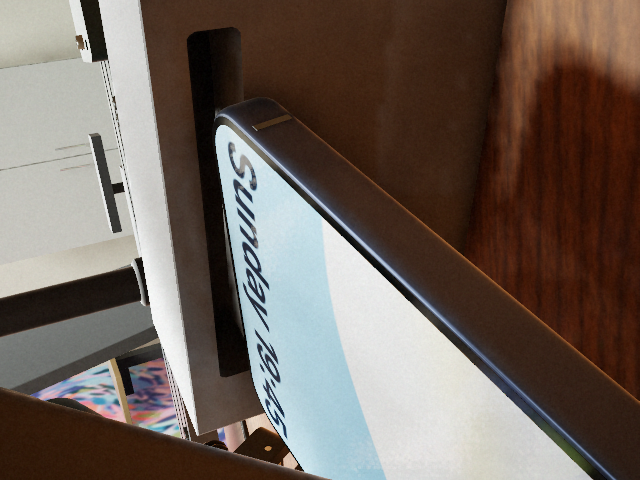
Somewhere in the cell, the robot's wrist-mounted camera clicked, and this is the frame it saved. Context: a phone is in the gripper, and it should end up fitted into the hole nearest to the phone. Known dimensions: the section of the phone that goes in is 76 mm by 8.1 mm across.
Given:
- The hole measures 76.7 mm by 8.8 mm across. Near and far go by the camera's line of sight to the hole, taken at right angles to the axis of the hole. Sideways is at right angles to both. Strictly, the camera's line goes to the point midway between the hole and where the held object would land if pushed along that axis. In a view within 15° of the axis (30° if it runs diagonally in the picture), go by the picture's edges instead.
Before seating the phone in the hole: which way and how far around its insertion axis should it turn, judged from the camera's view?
clockwise 5°

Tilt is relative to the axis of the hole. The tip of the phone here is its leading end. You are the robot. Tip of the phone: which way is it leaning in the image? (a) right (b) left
b

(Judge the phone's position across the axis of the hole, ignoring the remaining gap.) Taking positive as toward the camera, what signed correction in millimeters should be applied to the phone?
+6.0 mm

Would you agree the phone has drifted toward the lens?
No

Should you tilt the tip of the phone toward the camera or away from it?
away
